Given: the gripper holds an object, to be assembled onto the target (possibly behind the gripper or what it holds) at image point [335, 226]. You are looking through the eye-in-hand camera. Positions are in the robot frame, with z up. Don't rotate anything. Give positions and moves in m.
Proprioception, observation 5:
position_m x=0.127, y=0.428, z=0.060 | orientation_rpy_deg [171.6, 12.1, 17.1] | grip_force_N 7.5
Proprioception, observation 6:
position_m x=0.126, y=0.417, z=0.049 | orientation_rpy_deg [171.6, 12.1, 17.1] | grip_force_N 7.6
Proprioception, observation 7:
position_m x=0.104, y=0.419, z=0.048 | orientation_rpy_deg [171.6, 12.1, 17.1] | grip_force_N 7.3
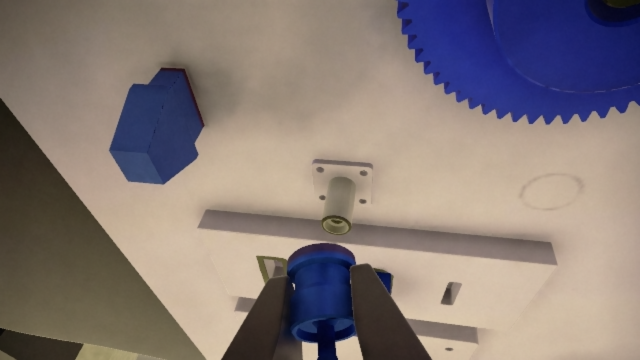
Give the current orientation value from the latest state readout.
[171.6, 12.1, 17.1]
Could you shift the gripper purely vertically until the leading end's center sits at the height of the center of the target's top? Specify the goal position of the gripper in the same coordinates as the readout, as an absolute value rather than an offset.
x=0.104, y=0.419, z=0.029
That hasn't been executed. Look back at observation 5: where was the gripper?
x=0.127, y=0.428, z=0.060
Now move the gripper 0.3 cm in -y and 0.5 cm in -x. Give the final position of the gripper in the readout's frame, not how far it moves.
x=0.099, y=0.416, z=0.048
